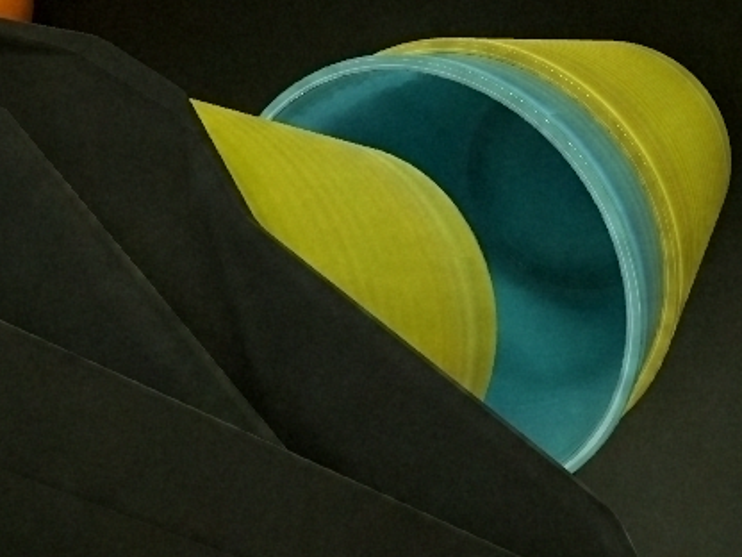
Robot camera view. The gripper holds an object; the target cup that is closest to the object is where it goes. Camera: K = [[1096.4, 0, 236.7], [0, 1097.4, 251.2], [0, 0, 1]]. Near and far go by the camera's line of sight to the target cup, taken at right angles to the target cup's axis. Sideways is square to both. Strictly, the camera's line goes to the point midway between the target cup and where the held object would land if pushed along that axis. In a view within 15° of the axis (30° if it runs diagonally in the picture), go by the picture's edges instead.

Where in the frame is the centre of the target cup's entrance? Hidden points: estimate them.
(403, 292)
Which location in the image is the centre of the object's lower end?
(346, 314)
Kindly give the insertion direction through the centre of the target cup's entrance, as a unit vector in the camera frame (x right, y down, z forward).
[0.59, -0.28, 0.75]
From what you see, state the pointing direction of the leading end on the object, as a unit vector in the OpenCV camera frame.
[0.64, -0.07, 0.76]
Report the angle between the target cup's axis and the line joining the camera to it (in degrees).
35 deg
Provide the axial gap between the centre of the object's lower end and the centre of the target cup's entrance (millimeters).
9.6 mm
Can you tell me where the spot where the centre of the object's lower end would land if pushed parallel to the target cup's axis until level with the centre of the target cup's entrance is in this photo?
(375, 296)
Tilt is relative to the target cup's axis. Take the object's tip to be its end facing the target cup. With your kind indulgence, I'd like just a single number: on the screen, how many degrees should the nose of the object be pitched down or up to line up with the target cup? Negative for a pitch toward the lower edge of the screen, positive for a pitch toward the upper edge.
+12°
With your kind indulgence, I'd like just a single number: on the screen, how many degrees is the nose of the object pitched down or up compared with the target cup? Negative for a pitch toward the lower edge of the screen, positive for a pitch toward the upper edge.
-12°
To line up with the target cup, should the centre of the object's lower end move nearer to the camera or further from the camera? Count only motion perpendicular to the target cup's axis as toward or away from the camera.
nearer
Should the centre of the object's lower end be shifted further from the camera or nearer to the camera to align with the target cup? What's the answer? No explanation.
nearer
